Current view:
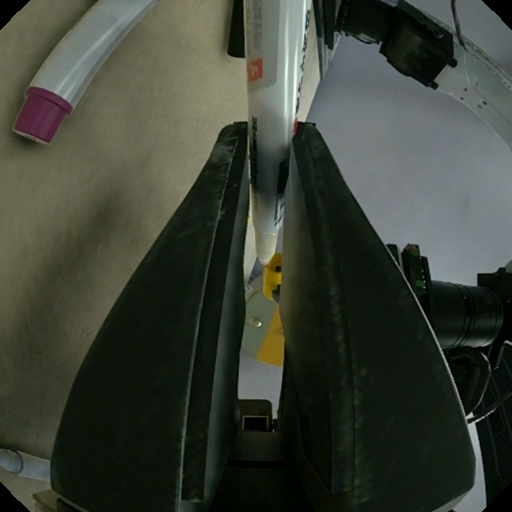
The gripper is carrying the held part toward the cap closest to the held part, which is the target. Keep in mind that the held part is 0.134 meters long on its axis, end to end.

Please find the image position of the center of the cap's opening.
(277, 263)
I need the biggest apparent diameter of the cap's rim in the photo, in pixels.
20
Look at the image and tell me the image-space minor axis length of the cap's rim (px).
18
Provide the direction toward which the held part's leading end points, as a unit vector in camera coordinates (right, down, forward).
[0.00, 0.46, 0.89]
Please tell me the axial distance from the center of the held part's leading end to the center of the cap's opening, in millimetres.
1
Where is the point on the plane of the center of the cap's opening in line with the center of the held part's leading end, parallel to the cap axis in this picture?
(264, 265)
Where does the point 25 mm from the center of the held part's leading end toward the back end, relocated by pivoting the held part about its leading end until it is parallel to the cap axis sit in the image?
(265, 235)
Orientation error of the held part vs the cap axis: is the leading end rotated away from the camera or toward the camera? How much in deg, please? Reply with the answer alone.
0 degrees
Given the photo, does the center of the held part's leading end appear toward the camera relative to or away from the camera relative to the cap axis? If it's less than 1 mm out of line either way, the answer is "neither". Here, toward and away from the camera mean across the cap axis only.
toward
